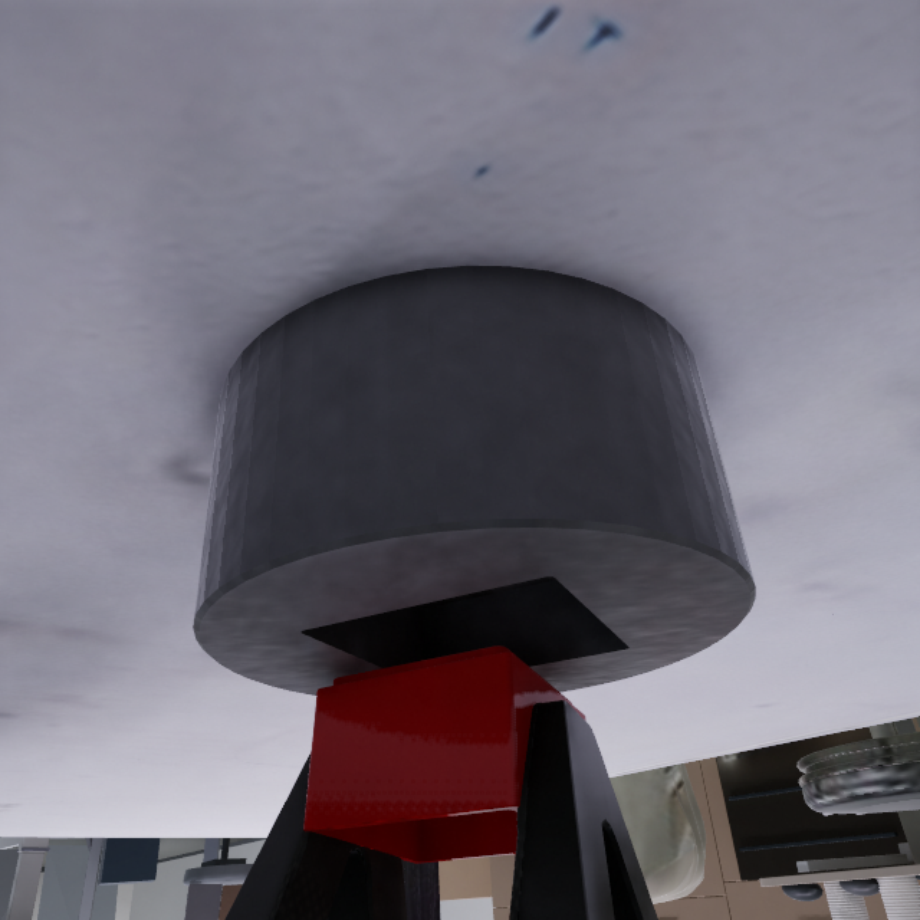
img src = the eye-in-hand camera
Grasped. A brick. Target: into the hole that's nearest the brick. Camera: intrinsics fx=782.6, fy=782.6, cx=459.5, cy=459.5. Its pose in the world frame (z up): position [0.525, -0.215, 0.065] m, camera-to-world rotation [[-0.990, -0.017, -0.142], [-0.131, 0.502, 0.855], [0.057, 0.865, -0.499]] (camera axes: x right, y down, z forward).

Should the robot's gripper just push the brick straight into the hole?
No. Tilt the brick's tail end 3° right and 6° away from the camera, pivoting on its leading end. Move the brick 3.2 mm right and 19.1 mm towards the camera. Then slide it straight in.

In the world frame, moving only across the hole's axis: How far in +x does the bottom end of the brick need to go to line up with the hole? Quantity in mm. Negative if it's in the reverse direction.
-0.2

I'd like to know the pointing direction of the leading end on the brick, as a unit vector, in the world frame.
[-0.06, 0.09, -0.99]

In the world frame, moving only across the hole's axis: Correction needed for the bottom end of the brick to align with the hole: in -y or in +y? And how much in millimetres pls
-y, 19.3 mm

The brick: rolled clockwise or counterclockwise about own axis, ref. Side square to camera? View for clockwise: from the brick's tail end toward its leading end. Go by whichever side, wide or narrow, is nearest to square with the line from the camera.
Counterclockwise

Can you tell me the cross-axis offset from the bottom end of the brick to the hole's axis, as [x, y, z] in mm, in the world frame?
[-0.2, -19.3, 0.0]
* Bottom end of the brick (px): [457, 689]
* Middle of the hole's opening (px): [476, 640]
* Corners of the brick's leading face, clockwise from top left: [329, 676], [503, 641], [574, 701], [421, 727]
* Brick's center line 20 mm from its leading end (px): [458, 830]
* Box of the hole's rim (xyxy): [298, 575, 630, 685]
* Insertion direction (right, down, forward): [-0.06, -0.86, 0.50]
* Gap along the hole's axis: 1.8 mm
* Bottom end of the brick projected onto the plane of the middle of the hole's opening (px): [456, 678]
